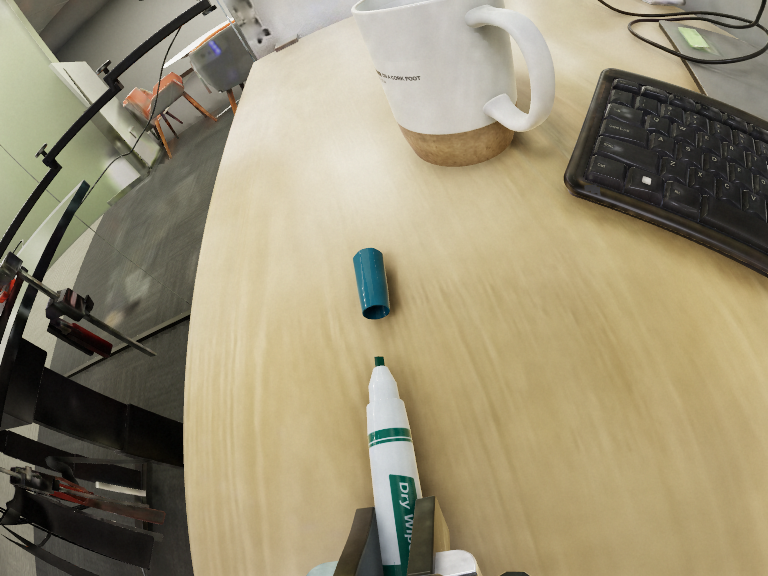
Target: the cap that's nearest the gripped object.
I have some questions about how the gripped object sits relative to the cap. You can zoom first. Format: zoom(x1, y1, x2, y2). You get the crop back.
zoom(280, 260, 430, 410)
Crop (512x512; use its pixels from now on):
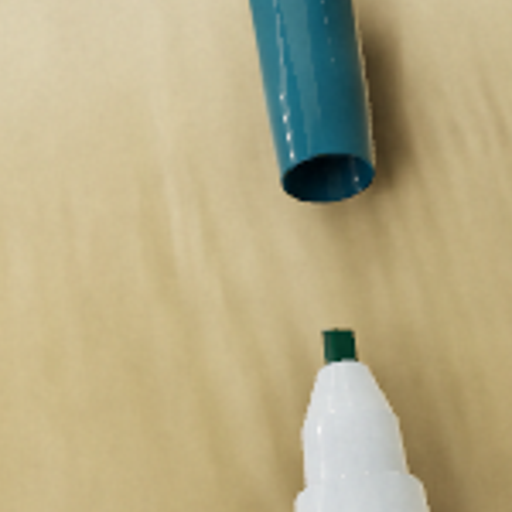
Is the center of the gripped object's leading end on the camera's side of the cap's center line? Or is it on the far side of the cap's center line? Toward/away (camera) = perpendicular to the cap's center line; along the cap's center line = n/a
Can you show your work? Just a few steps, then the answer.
Leading end at (334, 324), cap at (328, 178)
Gap along the axis ≈ 24.8 mm
Pushed straight in, it lands at (311, 166)
Its miss has a component of 14.7 px towards the camera
Scale that way ≈ 3.69 px/mm
Offset = 14.7 / 3.69 = 4.0 mm
So: Camera's side
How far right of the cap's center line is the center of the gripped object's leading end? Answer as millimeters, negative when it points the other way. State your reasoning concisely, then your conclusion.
Leading end at (334, 324), cap at (328, 178)
Gap along the axis ≈ 24.8 mm
Pushed straight in, it lands at (311, 166)
Its miss has a component of 14.7 px left
Scale that way ≈ 6.98 px/mm
Offset = 14.7 / 6.98 = 2.1 mm
So: -2.1
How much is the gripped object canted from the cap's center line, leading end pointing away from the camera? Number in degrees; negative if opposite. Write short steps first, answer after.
If it were straight, the gripped object would be seen about 65° from end-on
It's seen about 61° from end-on
Its rear end leans 65 - 61 = 4° towards the camera, so its leading end points away from the camera
So: 4
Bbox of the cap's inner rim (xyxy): [283, 154, 372, 202]
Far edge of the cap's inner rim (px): (331, 201)
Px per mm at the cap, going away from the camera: 3.6
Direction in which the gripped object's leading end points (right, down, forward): [-0.12, -0.76, 0.63]
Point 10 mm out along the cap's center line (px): (337, 238)
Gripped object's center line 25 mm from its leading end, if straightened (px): (361, 505)
